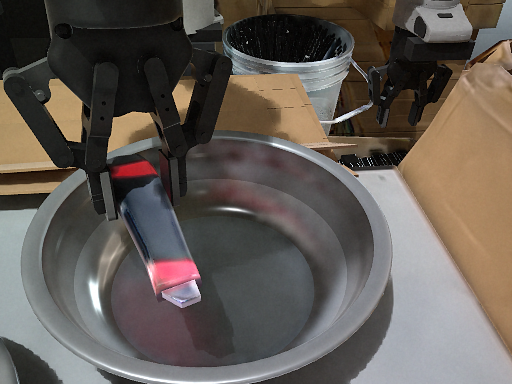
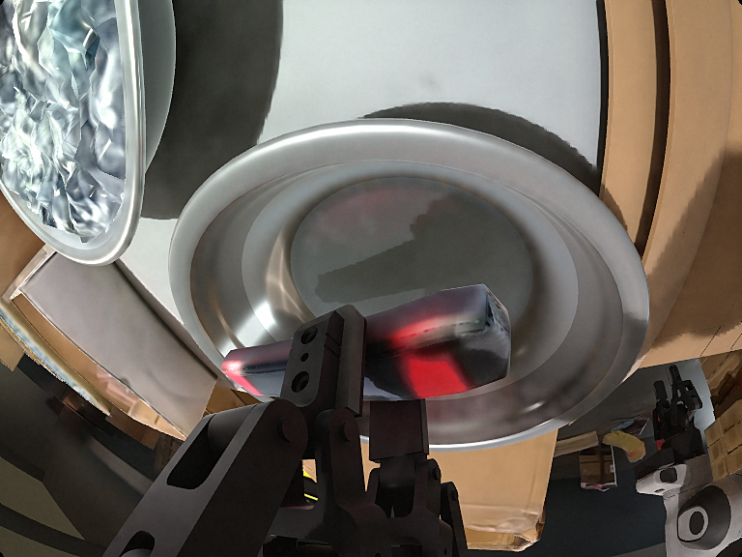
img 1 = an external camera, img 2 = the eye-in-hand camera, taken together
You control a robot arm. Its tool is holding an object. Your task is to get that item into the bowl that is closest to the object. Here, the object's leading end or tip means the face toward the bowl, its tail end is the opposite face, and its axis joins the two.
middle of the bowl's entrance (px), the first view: (212, 218)
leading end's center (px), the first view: (152, 224)
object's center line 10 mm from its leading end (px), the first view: (150, 213)
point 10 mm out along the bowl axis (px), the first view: (211, 208)
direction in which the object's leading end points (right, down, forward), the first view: [-0.02, 0.78, 0.63]
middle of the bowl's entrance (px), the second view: (392, 383)
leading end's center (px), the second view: (346, 349)
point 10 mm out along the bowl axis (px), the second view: (389, 399)
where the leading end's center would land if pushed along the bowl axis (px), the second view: (350, 335)
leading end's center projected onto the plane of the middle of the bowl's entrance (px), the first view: (153, 232)
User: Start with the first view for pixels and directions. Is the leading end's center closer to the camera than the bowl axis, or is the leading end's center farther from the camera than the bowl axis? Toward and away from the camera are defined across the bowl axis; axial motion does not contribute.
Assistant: closer
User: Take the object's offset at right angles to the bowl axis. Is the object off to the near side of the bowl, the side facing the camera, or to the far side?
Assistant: near
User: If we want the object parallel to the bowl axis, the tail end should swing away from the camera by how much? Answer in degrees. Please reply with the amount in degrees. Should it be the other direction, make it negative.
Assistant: 1.2
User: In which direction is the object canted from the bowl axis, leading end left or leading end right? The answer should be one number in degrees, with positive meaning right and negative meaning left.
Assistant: 0.6
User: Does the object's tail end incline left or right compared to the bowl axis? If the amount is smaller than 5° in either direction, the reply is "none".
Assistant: none
